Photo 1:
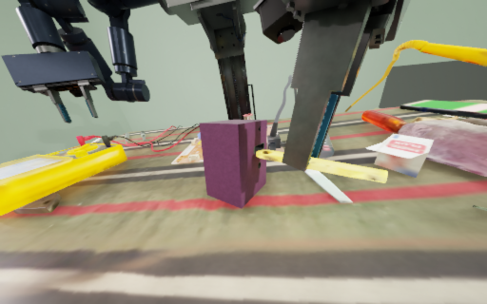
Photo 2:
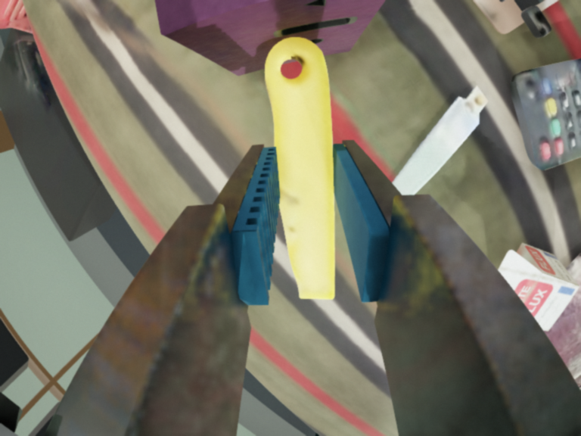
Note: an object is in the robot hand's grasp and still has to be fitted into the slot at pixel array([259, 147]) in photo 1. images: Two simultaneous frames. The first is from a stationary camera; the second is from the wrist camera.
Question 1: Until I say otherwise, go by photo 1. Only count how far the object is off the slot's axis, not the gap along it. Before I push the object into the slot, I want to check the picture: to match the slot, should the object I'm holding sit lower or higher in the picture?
higher
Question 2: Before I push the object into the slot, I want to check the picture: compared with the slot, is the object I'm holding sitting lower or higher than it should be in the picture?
lower
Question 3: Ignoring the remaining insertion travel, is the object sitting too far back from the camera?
No.
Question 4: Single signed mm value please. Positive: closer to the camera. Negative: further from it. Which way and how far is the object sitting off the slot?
6.1
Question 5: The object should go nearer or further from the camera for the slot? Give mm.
Further, 6.1 mm.
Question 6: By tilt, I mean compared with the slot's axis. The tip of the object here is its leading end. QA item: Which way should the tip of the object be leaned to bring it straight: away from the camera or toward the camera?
The tip should be leaned 7° toward the camera.
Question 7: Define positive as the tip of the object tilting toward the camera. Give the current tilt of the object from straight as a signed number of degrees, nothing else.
-7
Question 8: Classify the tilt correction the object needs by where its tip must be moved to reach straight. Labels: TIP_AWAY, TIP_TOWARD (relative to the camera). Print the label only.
TIP_TOWARD
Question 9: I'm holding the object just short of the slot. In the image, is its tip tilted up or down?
Up
